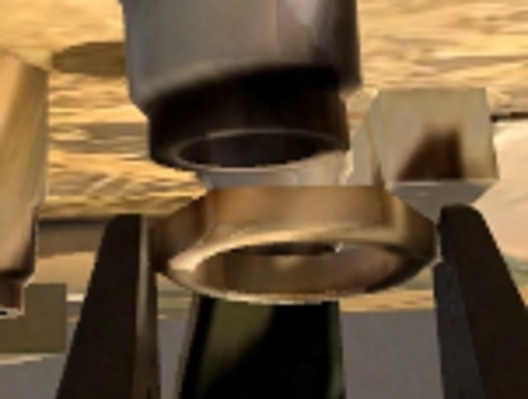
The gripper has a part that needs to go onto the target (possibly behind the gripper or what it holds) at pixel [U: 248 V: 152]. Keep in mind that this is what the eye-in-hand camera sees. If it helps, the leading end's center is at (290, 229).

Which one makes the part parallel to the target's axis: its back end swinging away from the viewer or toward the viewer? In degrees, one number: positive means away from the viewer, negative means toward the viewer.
7
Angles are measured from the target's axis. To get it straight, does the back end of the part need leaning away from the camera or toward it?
Away from the camera
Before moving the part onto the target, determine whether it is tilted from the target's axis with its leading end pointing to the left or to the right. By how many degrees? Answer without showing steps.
1 degree right
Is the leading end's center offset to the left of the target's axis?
no
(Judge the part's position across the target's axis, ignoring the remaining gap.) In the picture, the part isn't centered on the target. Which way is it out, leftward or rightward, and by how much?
Rightward, 3.6 mm
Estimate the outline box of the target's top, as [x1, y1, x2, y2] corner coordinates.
[148, 127, 350, 174]
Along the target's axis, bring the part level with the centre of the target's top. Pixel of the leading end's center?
(283, 140)
